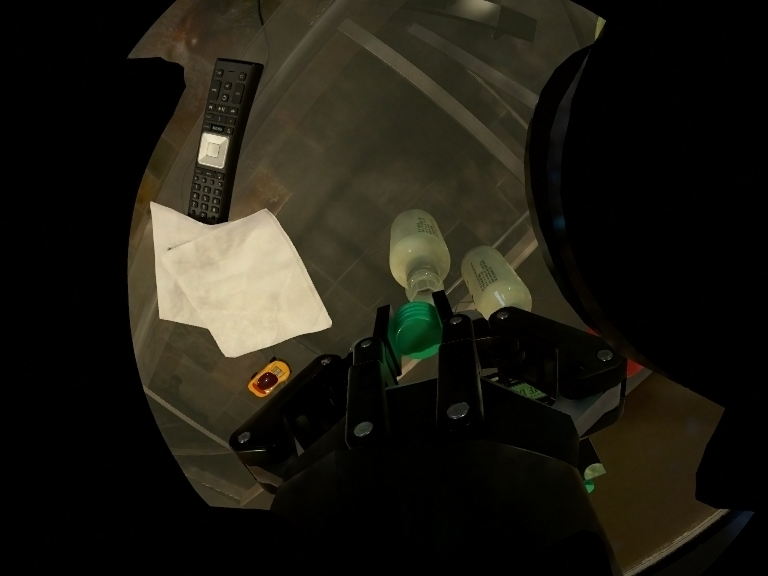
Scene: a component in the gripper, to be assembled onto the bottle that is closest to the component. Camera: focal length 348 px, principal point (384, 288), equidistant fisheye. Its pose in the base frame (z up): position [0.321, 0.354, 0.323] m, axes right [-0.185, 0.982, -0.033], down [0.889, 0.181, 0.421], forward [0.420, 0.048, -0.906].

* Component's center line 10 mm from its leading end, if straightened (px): (418, 331)
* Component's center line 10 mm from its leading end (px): (418, 331)
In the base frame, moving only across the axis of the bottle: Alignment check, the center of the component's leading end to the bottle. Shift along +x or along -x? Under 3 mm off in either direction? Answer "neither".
neither
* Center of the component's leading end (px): (417, 321)
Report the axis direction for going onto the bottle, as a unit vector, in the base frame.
[0.00, 0.00, -1.00]
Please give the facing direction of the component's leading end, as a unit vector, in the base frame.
[-0.01, -0.01, -1.00]
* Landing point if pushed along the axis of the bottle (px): (415, 296)
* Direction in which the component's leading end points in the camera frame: [0.03, -0.43, 0.90]
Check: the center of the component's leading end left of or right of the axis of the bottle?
Left
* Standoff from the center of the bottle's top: 29.9 mm
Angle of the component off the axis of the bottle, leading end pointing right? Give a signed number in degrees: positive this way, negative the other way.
0
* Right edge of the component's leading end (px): (441, 318)
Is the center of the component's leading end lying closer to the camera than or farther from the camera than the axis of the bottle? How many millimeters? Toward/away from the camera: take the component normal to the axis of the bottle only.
4.3 mm closer
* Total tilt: 1°
